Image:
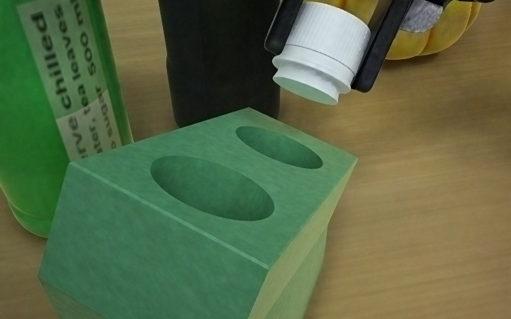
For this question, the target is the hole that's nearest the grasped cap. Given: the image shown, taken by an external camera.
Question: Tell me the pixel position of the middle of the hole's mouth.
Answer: (279, 146)

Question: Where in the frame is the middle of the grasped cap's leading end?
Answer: (304, 91)

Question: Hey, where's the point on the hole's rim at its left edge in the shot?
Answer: (236, 128)

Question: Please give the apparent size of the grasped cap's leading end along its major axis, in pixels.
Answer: 69 px

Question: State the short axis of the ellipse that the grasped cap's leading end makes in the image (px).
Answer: 13 px

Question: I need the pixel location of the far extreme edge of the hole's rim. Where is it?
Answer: (284, 135)

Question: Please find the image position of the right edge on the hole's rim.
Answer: (323, 164)

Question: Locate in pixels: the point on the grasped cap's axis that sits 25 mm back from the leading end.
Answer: (329, 29)

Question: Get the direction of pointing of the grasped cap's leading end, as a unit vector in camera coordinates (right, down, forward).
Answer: [-0.38, 0.93, -0.03]

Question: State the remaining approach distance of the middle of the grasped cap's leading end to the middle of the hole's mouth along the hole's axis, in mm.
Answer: 19.9 mm

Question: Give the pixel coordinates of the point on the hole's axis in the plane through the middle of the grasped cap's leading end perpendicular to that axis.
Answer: (300, 95)

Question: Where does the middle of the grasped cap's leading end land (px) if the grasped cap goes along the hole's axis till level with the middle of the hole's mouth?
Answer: (284, 139)

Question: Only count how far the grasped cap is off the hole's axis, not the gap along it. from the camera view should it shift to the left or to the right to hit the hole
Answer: to the left

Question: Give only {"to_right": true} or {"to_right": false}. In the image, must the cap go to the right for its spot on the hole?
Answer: {"to_right": false}

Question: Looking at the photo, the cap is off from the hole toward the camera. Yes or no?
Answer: No

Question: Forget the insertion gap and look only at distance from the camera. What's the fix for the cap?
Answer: Move it toward the camera.

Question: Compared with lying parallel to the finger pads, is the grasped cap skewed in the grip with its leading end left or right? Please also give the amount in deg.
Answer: left, 1 degree

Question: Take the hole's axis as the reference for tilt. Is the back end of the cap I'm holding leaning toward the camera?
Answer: No.

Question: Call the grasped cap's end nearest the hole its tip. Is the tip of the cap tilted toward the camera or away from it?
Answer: toward

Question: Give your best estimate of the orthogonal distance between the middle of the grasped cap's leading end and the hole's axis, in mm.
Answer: 11.7 mm
